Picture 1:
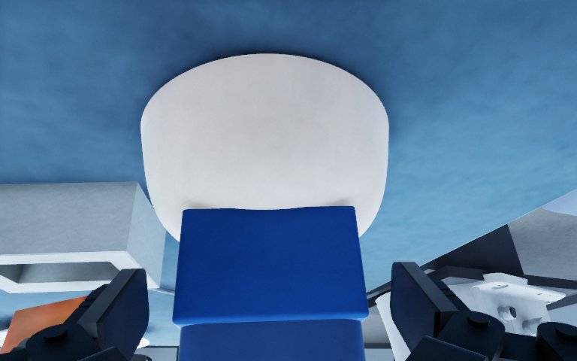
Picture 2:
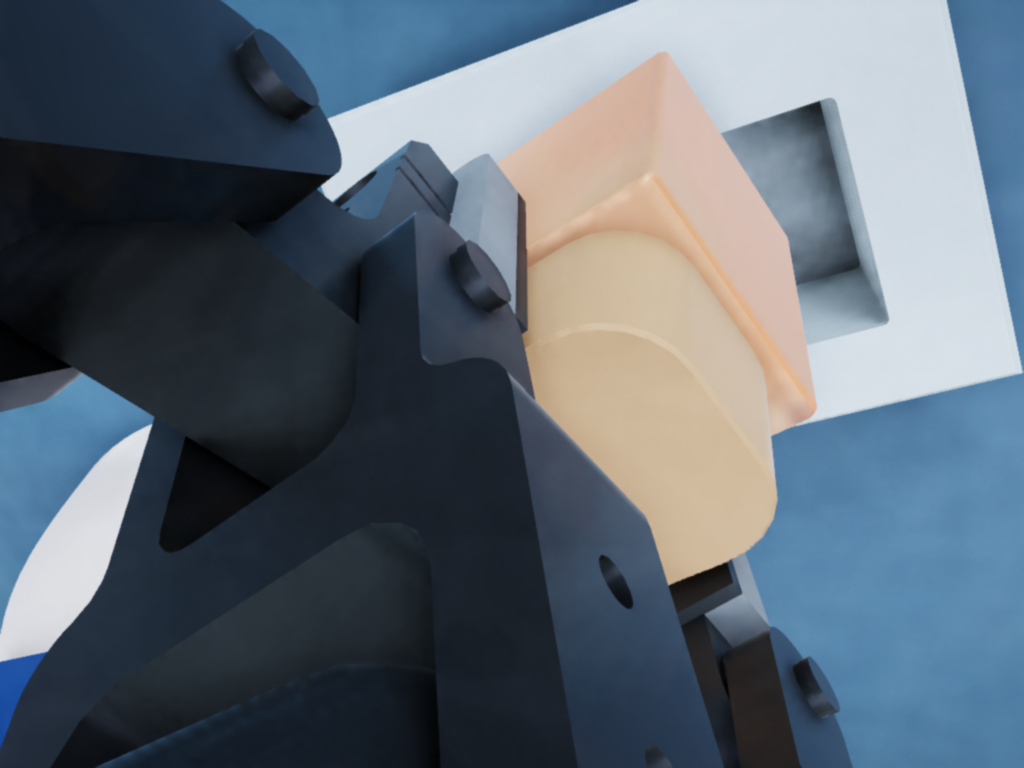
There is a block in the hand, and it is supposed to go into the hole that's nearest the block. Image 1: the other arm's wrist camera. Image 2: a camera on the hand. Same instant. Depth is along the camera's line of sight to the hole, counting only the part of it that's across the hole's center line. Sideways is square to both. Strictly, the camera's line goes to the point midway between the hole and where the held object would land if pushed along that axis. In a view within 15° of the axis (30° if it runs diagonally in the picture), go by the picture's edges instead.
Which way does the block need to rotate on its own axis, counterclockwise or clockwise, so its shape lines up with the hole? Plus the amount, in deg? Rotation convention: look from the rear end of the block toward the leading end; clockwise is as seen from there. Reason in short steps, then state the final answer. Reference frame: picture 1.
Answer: Across its leading end, its midline runs from (33, 321) to (131, 301)
Matched to the hole, that would run from (25, 315) to (137, 307)
So it's rolled about 15° counterclockwise
Answer: 15 degrees clockwise
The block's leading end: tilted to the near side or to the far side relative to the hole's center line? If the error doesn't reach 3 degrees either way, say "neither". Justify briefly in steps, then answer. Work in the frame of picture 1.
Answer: If it were straight, the block would be seen about 78° from end-on
It's seen about 66° from end-on
Its rear end leans 78 - 66 = 12° to the near side, so its leading end points to the far side
Answer: far side
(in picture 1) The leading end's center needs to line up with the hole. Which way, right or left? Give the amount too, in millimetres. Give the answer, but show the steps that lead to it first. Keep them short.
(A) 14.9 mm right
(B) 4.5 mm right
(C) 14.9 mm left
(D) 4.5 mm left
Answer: Leading end at (81, 311), hole at (60, 273)
Gap along the axis ≈ 19.6 mm
Pushed straight in, it lands at (88, 277)
Its miss has a component of 28.4 px right
Scale that way ≈ 1.9 px/mm
Offset = 28.4 / 1.9 = 14.9 mm
Answer: C
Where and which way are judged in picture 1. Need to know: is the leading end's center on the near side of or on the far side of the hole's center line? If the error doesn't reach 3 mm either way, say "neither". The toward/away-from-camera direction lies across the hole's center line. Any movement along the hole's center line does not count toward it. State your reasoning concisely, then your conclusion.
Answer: Picture 1: leading end at (81, 311), hole at (60, 273)
Picture 2: leading end at (535, 268), hole at (646, 277)
Let g be the gap along the axis, d the offset away from picture 1's camera, and s the offset to the right in picture 1
s ≈ 14.9 mm
In picture 1 it looks 20.0 mm out along the axis: 0.96 g + 0.27 d - 0.01 s = 20.0
In picture 2 it looks 2.5 mm out along the axis: 0.27 g - 0.96 d + 0.1 s = 2.5
Solving: g = 19.7 mm, d = 4.5 mm
Answer: far side
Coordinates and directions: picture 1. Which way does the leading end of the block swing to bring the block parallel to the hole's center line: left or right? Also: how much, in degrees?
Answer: 3 degrees left
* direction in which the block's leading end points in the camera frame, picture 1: [-0.09, -0.74, 0.66]
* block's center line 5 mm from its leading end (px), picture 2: (530, 285)
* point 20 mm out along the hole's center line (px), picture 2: (636, 314)
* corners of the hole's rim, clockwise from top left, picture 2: (416, 233), (834, 95), (890, 323), (490, 426)
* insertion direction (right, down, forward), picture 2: [0.19, -0.36, 0.91]
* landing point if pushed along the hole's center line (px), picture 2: (556, 236)
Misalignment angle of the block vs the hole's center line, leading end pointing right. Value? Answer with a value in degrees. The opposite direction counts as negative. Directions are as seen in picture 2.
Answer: -7
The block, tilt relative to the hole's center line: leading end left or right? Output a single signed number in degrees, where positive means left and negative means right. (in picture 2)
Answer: +7
